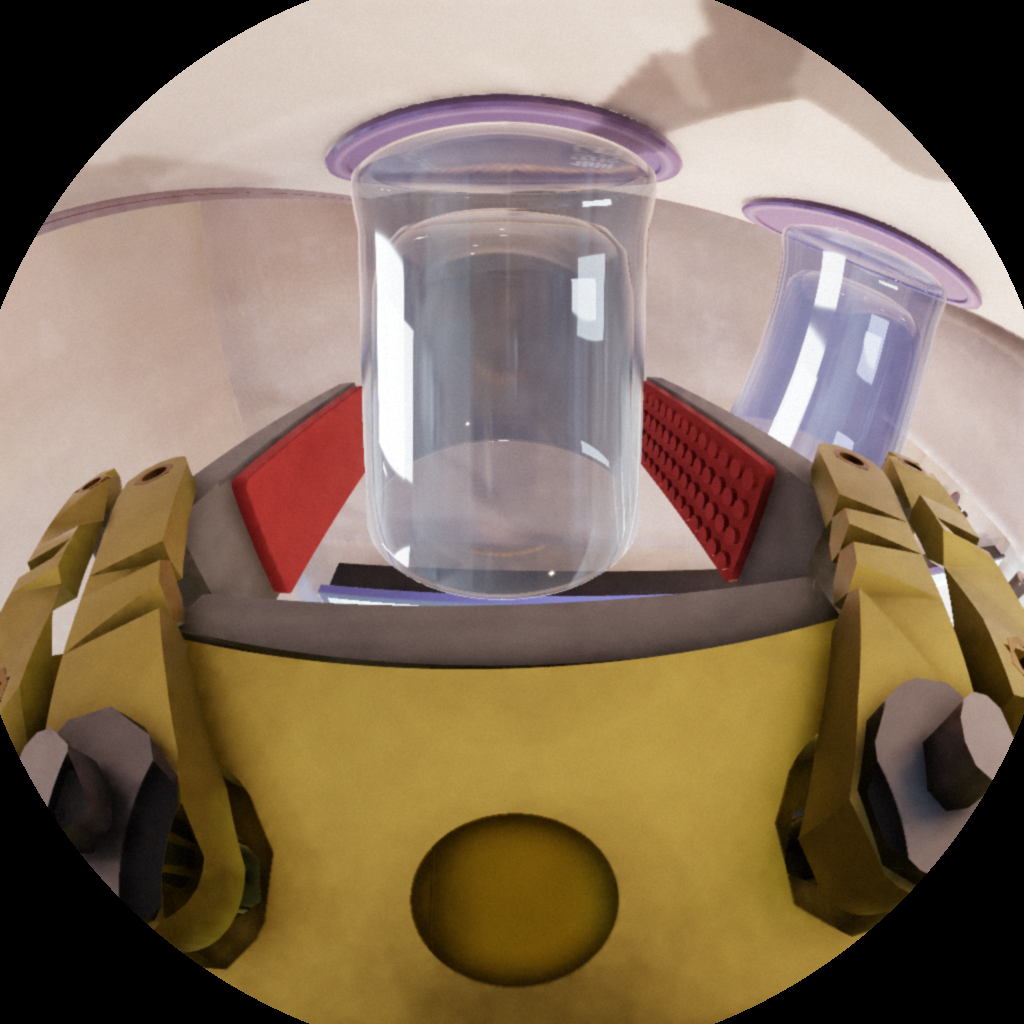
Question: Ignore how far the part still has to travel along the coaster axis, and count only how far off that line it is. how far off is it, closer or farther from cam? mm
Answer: closer, 20.3 mm
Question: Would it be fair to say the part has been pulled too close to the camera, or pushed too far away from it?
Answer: pulled
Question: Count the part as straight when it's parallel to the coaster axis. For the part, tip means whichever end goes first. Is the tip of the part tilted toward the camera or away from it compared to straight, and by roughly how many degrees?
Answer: Away from the camera, 4°
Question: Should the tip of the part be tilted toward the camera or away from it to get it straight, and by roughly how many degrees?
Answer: Toward the camera, 4°
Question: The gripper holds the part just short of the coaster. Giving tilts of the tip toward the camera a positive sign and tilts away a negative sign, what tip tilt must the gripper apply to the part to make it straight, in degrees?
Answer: +4°
